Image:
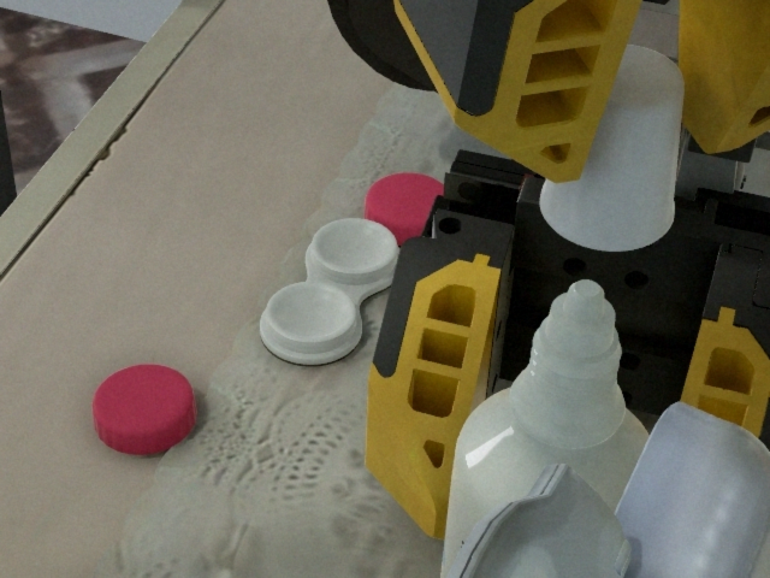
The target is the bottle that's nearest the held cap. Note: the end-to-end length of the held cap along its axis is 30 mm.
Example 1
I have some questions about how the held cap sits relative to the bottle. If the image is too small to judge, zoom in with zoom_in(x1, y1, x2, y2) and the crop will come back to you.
zoom_in(410, 40, 770, 400)
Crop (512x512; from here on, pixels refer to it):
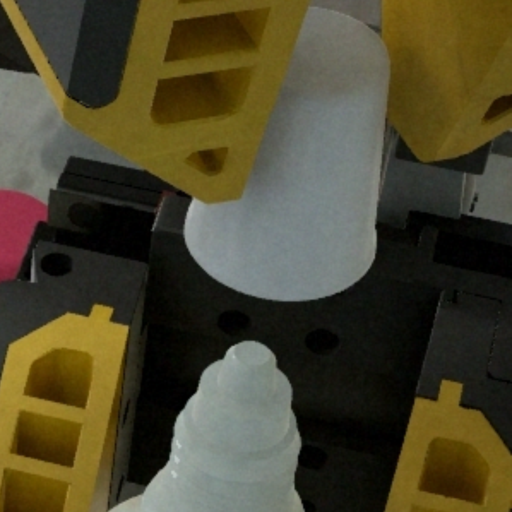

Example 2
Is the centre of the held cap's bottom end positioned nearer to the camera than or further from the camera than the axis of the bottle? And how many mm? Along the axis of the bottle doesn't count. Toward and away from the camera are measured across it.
2.6 mm nearer

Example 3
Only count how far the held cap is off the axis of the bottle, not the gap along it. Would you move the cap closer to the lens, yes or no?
No
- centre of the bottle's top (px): (251,352)
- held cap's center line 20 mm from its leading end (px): (297,115)
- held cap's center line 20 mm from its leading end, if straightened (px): (299,115)
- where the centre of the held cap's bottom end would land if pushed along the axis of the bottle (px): (259,366)

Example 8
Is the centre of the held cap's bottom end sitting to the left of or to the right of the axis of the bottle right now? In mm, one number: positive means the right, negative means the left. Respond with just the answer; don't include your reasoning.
1.3

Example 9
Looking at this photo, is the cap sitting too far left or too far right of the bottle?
It's sitting too far right.
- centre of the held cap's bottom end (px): (279,240)
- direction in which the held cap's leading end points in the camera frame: [-0.03, 0.74, 0.67]
